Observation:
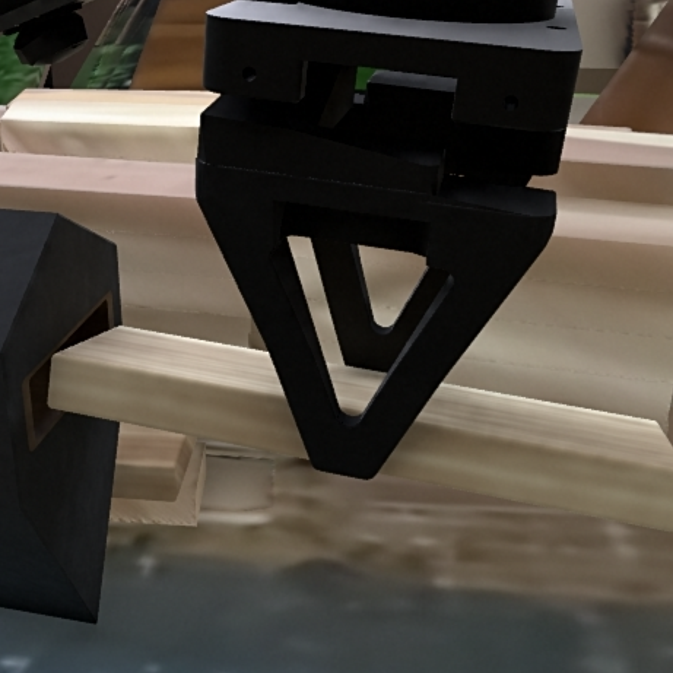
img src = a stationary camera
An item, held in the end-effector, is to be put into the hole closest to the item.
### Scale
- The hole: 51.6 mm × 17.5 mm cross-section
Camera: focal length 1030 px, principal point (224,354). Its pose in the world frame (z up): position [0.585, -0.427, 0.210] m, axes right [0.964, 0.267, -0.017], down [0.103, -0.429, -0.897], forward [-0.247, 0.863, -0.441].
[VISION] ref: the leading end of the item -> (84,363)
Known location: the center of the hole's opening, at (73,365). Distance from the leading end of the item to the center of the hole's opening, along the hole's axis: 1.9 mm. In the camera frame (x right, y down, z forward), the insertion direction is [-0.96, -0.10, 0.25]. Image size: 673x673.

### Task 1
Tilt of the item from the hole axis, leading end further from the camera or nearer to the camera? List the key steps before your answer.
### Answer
If it were straight, the item would be seen about 68° from end-on
It's seen about 70° from end-on
Its tail end leans 70 - 68 = 2° further from the camera, so its leading end points nearer to the camera
Answer: nearer

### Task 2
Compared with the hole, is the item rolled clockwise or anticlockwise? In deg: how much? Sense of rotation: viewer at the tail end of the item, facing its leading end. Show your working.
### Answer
Across its leading end, its midline runs from (81,388) to (86,337)
Matched to the hole, that would run from (84,386) to (84,339)
So it's rolled about 16° clockwise
Answer: clockwise, 16 degrees

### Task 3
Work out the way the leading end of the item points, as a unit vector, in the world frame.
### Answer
[-1.00, 0.00, 0.08]

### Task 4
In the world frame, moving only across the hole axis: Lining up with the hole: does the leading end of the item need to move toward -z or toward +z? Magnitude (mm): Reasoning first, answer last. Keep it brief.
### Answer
Move toward the bottom of the picture ≈ 0.9 mm, along [0.00, -0.48, -0.88]
Move further from the camera ≈ -2.6 mm, along [0.00, 0.88, -0.48]
z: 0.9 × -0.88 + -2.6 × -0.48 = 0.5 mm
Answer: +z, 0.5 mm

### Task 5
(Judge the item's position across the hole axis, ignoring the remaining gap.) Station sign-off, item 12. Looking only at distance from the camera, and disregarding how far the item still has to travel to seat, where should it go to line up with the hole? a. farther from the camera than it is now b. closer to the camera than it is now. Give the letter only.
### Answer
b

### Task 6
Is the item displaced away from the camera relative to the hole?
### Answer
Yes

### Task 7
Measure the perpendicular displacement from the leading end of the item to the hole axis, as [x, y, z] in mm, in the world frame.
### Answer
[0.0, -2.7, 0.4]

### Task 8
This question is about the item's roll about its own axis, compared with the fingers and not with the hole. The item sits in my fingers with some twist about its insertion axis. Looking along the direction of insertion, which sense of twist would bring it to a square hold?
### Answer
Counterclockwise

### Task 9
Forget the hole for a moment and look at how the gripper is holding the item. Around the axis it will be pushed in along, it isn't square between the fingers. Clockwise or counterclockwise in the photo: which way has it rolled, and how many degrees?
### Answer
clockwise, 14 degrees

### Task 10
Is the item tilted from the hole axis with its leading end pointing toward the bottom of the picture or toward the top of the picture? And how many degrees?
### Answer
up, 4 degrees

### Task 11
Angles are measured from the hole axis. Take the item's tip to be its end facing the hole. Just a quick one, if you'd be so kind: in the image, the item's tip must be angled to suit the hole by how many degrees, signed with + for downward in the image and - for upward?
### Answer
+4°

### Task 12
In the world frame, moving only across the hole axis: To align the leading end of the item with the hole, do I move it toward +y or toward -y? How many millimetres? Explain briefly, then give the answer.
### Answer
Move toward the bottom of the picture ≈ 0.9 mm, along [0.00, -0.48, -0.88]
Move further from the camera ≈ -2.6 mm, along [0.00, 0.88, -0.48]
y: 0.9 × -0.48 + -2.6 × 0.88 = -2.7 mm
Answer: -y, 2.7 mm
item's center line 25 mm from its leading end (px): (173,379)
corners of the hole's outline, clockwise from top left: (107,297), (111,353), (35,442), (28,379)
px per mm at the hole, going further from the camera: 1.5
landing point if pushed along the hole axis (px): (77,362)
